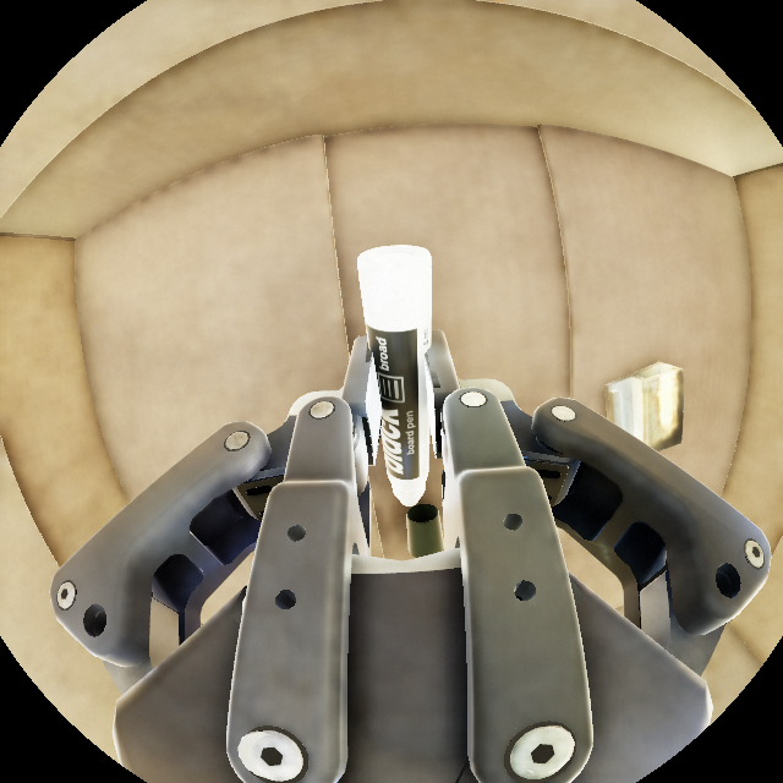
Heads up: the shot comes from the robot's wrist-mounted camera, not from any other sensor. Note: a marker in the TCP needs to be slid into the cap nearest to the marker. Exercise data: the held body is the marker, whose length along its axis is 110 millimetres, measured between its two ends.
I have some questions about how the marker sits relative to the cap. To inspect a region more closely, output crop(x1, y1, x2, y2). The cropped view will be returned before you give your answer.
crop(300, 370, 480, 550)
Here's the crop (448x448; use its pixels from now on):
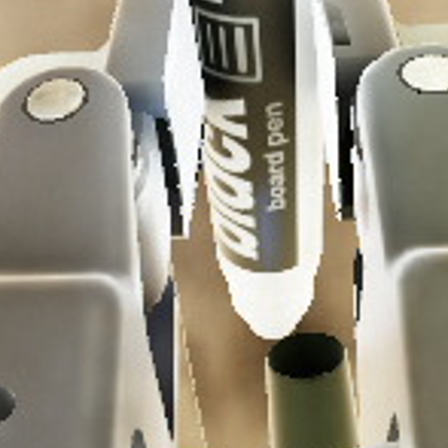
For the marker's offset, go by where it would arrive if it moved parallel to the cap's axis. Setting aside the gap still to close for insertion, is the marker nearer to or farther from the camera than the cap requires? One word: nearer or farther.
farther
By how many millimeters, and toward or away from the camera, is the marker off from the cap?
3.4 mm away from the camera.
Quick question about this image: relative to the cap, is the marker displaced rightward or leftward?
It's displaced leftward.
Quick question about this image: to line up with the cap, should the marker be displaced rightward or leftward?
It should be displaced rightward.
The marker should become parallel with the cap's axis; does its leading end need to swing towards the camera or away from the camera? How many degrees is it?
24.9 deg towards
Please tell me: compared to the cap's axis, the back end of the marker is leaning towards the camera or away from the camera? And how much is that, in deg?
24.9 deg towards
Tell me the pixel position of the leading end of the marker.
[273, 321]
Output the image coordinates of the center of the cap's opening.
[306, 355]
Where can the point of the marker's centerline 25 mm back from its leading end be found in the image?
[268, 243]
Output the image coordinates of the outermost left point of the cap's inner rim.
[267, 360]
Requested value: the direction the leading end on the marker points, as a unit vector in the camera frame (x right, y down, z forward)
[0.07, 0.77, 0.63]
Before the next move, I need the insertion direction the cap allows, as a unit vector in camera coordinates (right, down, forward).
[0.13, 0.96, 0.25]
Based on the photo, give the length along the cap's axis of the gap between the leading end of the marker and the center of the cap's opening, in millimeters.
6.7
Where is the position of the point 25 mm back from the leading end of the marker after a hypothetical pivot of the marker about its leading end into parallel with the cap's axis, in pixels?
[257, 204]
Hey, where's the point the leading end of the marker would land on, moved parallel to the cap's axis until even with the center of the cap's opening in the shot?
[277, 349]
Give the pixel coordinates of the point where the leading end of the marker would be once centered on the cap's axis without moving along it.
[302, 327]
